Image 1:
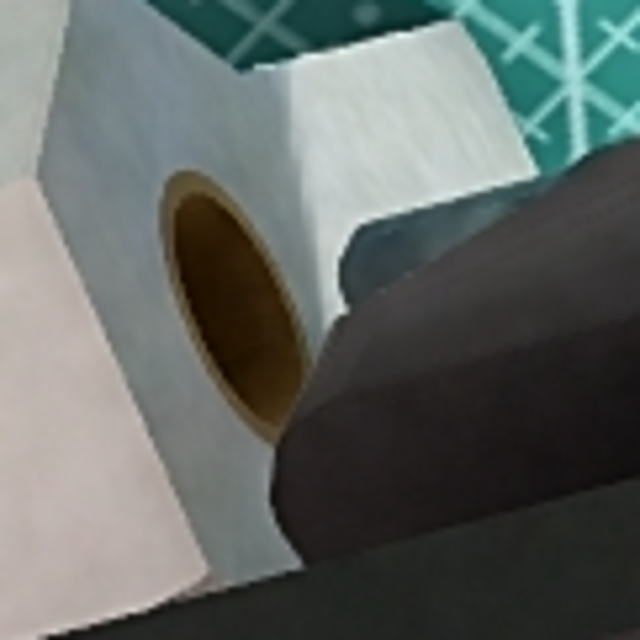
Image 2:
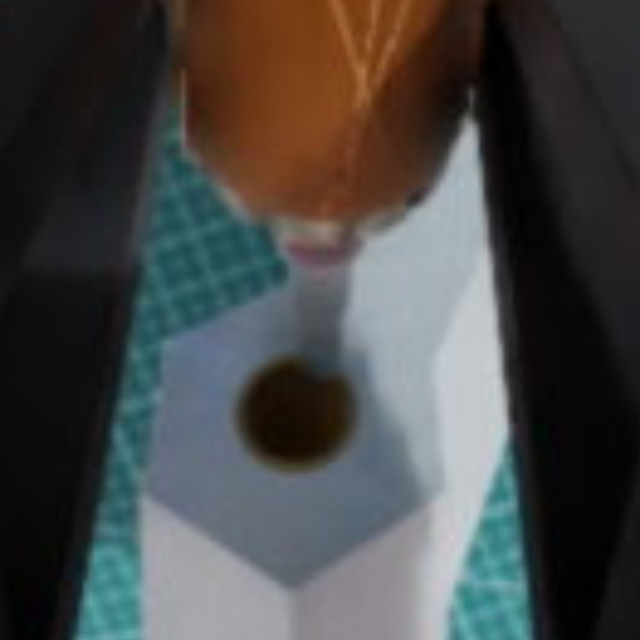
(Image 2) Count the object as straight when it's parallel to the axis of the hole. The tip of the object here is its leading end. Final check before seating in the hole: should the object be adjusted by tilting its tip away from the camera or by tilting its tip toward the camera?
It should be adjusted by tilting its tip 21° toward the camera.
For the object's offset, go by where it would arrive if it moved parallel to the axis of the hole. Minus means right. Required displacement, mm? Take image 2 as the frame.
3 mm
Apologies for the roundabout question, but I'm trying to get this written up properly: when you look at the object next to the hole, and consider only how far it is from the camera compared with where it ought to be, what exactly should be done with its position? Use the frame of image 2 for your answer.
Move it closer to the camera
